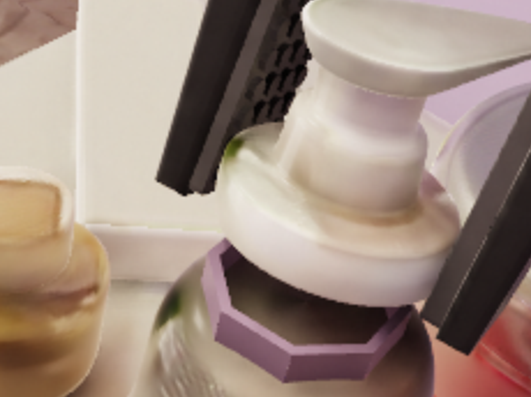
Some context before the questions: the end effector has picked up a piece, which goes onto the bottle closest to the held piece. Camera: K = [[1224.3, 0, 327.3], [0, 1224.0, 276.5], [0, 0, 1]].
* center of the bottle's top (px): (310, 280)
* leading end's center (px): (332, 236)
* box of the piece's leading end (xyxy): [212, 172, 448, 310]
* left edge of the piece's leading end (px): (214, 197)
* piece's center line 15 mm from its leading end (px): (368, 132)
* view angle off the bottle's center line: 48°
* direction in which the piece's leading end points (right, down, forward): [-0.29, 0.81, 0.50]
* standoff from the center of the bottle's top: 3 mm
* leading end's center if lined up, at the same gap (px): (316, 260)
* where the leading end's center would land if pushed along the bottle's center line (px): (326, 256)

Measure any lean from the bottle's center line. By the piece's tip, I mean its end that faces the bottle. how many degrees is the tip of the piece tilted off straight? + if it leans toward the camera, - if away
+11°

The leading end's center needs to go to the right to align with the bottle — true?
no

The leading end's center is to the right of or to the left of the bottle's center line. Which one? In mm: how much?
1 mm right

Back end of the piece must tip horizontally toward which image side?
Left

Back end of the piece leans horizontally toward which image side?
Right

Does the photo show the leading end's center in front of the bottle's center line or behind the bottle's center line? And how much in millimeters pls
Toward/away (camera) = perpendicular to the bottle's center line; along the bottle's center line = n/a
5 mm behind

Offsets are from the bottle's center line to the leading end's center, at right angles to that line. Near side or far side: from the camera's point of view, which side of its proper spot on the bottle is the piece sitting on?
Far side
